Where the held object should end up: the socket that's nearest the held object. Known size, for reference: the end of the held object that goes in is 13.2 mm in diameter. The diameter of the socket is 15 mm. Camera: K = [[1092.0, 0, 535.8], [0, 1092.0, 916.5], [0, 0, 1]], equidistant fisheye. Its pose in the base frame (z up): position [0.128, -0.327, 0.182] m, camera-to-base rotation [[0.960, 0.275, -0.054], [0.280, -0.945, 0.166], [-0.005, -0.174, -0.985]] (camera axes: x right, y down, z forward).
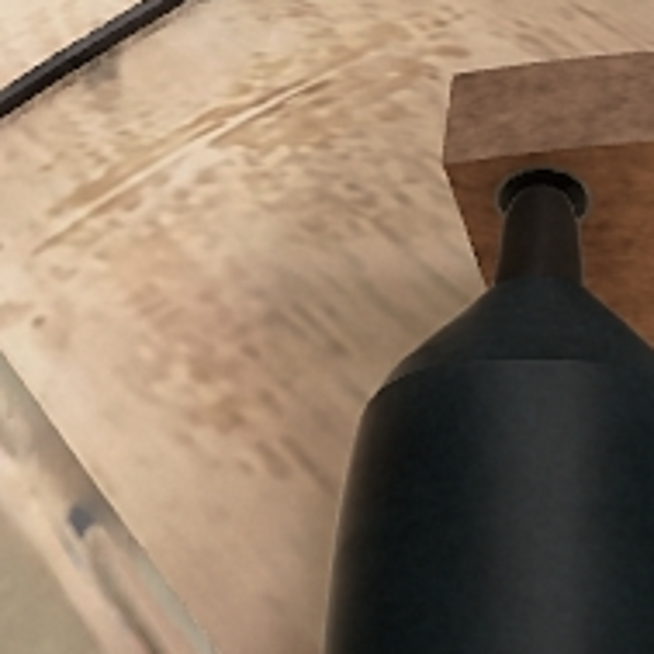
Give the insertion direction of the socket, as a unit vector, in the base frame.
[-0.26, 0.97, 0.00]
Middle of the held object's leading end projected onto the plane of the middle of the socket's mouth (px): (541, 193)
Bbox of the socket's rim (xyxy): [499, 169, 587, 230]

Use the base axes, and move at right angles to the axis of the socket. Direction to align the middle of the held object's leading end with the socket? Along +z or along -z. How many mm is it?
-z, 2 mm

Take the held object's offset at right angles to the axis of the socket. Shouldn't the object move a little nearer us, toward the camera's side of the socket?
No

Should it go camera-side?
No.
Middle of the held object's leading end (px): (541, 206)
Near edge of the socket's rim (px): (544, 169)
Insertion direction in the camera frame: [0.03, -0.98, 0.17]

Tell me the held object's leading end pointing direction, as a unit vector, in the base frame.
[-0.26, 0.96, -0.07]
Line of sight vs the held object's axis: 39 degrees

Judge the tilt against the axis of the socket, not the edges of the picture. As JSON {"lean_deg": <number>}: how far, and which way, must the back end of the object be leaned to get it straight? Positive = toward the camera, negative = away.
{"lean_deg": -4}

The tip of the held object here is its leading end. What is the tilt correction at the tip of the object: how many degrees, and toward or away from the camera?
4° toward the camera
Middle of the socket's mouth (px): (543, 200)
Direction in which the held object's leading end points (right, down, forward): [0.02, -0.97, 0.24]
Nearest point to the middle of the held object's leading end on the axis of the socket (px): (542, 213)
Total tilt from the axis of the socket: 4 degrees
